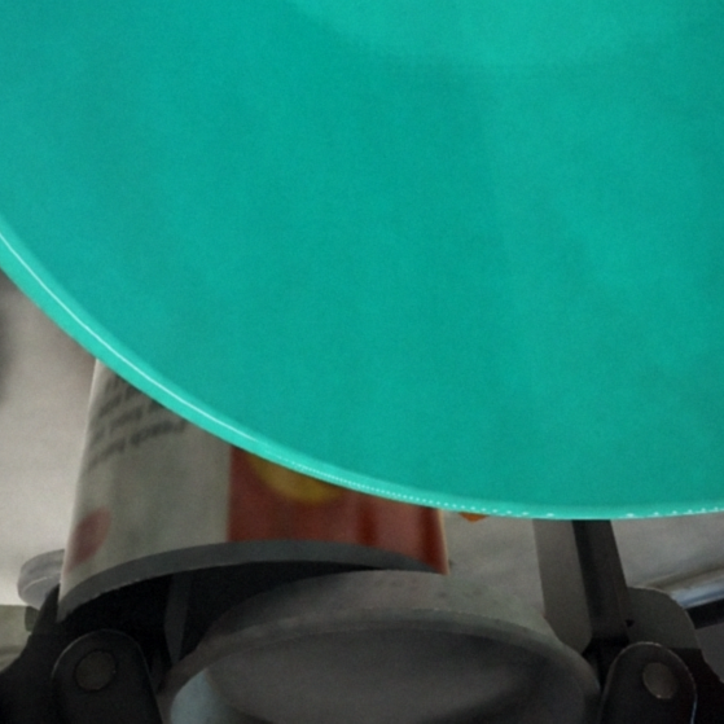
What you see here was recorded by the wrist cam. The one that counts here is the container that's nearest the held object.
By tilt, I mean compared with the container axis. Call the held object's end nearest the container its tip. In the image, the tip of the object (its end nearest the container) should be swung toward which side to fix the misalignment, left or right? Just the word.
left
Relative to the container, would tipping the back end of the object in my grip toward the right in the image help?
Yes
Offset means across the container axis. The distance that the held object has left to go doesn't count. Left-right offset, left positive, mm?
-18 mm
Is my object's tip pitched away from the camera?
Yes.
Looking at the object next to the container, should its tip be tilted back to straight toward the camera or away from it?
Its tip should be tilted back toward the camera.
